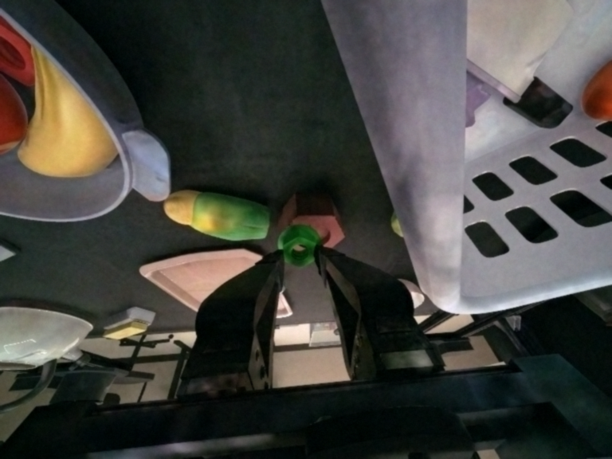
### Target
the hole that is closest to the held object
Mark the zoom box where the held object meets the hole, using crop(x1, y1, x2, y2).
crop(230, 150, 360, 280)
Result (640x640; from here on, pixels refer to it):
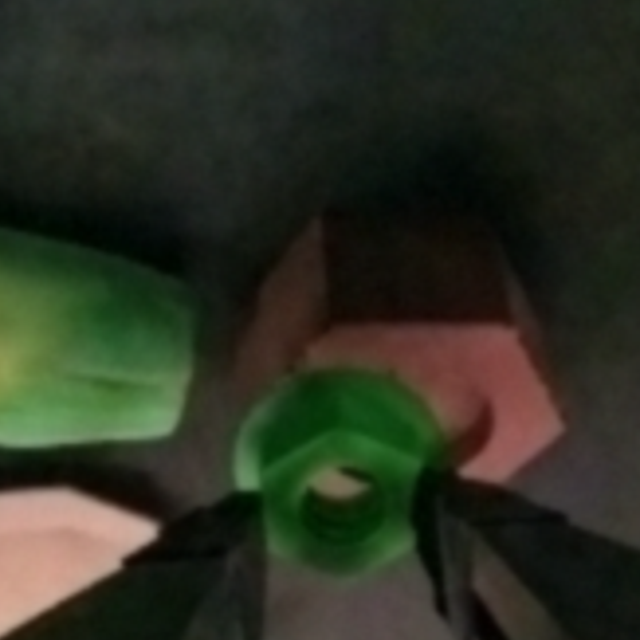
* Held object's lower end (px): (340, 461)
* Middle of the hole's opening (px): (404, 431)
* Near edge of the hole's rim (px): (400, 369)
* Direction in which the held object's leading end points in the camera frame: [-0.07, -0.44, 0.90]
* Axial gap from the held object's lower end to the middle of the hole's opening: 23.7 mm
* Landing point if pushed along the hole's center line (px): (332, 354)

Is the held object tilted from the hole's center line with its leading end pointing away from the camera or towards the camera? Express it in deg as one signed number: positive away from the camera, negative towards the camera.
22

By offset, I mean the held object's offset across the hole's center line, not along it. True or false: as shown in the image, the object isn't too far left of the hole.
False

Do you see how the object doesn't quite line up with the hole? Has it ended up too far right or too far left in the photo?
It's ended up too far left.

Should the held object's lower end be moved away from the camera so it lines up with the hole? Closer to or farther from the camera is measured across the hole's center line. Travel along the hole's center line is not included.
Yes
